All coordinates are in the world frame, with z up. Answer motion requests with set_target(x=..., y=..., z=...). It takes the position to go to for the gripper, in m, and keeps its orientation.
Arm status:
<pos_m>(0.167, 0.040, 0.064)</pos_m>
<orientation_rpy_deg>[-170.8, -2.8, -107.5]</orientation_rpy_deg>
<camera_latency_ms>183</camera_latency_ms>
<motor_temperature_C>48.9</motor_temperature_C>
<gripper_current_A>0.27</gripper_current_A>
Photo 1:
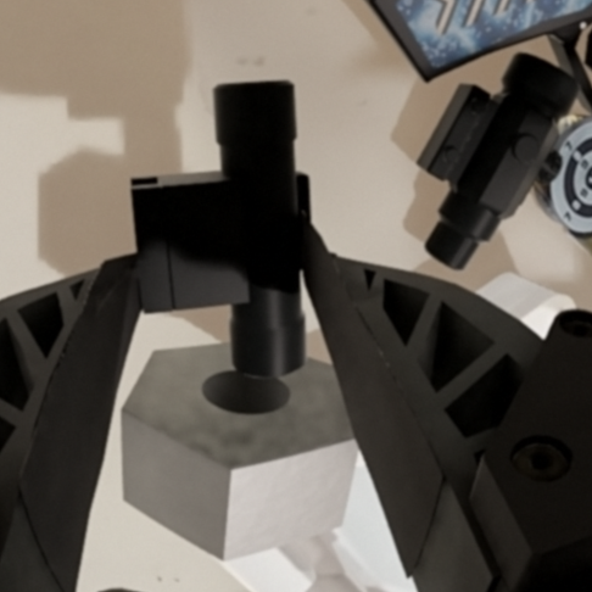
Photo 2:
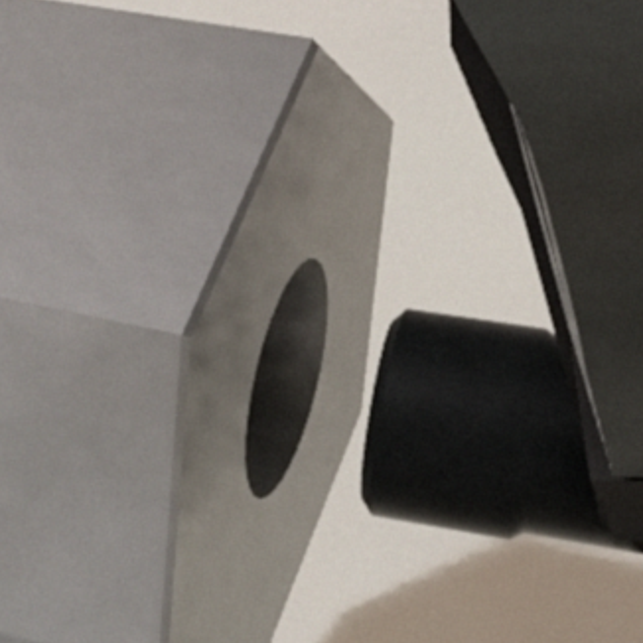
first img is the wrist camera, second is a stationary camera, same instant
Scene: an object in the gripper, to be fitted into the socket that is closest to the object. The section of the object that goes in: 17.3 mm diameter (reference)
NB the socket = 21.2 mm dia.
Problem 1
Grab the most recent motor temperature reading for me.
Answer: 48.9 C
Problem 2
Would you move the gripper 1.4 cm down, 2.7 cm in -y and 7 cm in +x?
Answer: set_target(x=0.237, y=0.013, z=0.050)
